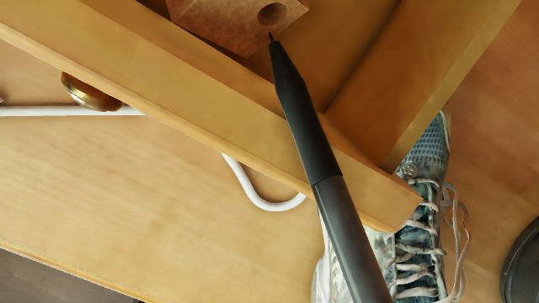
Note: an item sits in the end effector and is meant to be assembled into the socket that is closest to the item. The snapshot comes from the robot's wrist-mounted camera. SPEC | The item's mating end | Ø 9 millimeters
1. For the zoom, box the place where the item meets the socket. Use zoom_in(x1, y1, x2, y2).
zoom_in(150, 0, 320, 170)
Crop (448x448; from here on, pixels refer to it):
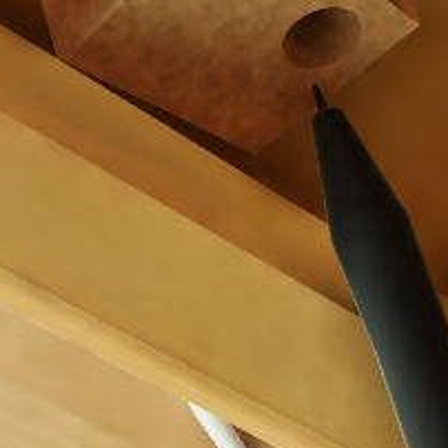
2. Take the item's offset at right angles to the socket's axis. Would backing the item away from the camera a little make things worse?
Yes
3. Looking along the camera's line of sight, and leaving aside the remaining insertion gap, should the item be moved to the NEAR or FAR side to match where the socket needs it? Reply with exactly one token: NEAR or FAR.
NEAR
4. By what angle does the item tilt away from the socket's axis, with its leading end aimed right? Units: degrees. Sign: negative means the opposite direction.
0
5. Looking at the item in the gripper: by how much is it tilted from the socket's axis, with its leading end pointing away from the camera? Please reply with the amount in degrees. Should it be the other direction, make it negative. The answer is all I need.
0
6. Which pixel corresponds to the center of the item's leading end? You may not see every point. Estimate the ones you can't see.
(313, 84)
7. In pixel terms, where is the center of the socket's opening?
(321, 38)
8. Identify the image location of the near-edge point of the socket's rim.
(311, 12)
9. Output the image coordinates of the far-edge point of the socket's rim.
(331, 63)
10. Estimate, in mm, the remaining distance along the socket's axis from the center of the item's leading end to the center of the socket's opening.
3.8 mm
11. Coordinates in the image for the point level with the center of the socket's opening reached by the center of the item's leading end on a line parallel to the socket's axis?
(304, 59)
